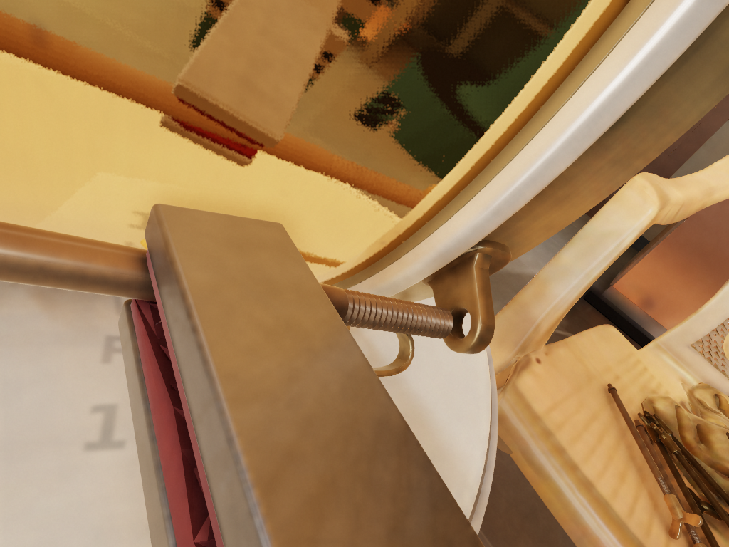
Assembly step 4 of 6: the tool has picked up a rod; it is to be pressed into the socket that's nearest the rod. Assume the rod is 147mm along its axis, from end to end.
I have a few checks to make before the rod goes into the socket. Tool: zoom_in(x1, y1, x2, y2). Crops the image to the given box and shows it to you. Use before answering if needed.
zoom_in(290, 190, 520, 420)
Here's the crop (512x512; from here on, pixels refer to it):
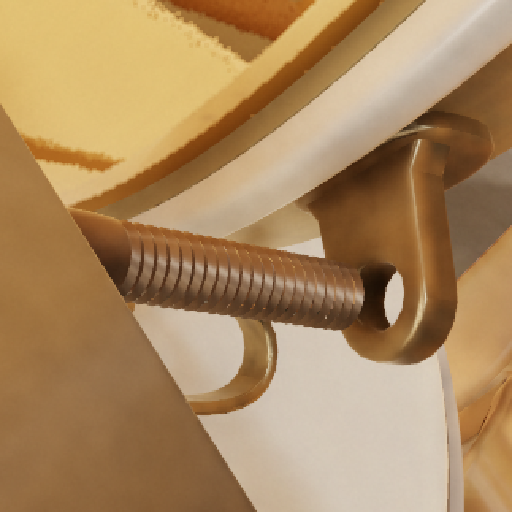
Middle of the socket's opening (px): (375, 295)
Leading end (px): (344, 297)
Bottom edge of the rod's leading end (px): (339, 331)
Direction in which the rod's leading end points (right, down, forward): [0.81, 0.18, 0.55]
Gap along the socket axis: 3.4 mm
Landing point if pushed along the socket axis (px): (372, 301)
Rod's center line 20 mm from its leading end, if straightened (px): (155, 268)

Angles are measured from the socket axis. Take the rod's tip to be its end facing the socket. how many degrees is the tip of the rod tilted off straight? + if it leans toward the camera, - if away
-6°

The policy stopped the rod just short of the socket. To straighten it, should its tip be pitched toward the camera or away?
Its tip should be pitched toward the camera.

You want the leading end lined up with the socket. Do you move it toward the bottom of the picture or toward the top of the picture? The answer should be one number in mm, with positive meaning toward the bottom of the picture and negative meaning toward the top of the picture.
-0.6

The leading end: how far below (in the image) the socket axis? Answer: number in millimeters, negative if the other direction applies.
0.6
